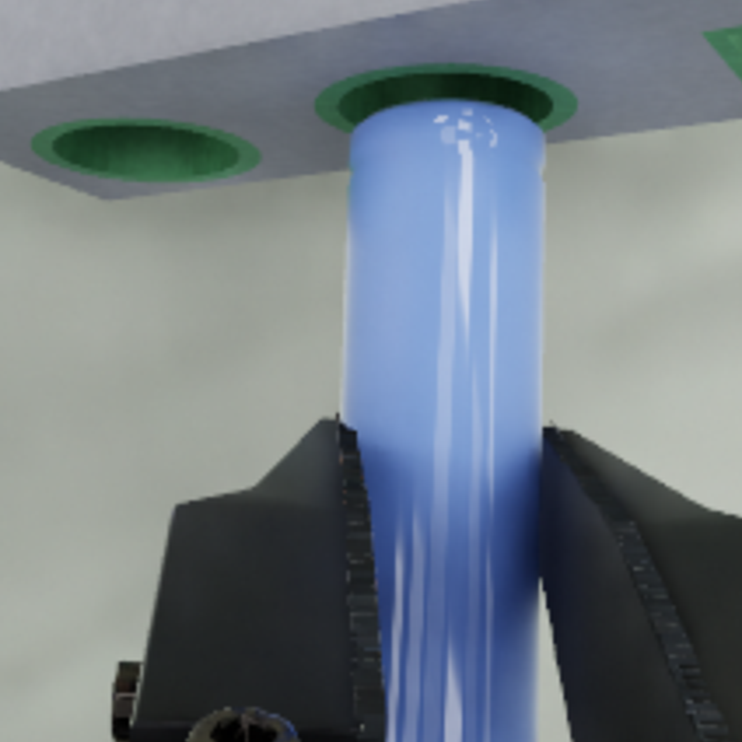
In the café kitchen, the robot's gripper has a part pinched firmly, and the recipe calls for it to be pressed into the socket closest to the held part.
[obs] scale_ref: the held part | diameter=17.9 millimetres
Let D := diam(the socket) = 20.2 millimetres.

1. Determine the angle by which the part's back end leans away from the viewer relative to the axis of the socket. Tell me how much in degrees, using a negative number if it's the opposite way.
-3
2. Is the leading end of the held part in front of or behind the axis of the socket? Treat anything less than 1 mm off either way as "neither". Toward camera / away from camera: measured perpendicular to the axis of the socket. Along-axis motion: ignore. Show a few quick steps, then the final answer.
Leading end at [446, 130], socket at [444, 108]
Gap along the axis ≈ 2.9 mm
Pushed straight in, it lands at [447, 100]
Its miss has a component of 8.1 px toward the viewer
Scale that way ≈ 3.37 px/mm
Offset = 8.1 / 3.37 = 2.4 mm
Answer: in front
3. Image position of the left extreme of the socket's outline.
[337, 108]
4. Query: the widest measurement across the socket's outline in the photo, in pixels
215 px
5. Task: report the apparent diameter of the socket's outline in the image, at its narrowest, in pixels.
67 px
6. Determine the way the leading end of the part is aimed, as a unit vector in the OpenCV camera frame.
[0.04, -0.99, 0.16]
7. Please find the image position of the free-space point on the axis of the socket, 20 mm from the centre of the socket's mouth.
[439, 316]
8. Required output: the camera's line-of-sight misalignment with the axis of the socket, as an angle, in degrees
72°
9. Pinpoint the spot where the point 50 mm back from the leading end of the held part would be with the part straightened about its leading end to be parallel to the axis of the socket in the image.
[434, 677]
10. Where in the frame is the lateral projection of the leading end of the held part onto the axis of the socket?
[443, 138]
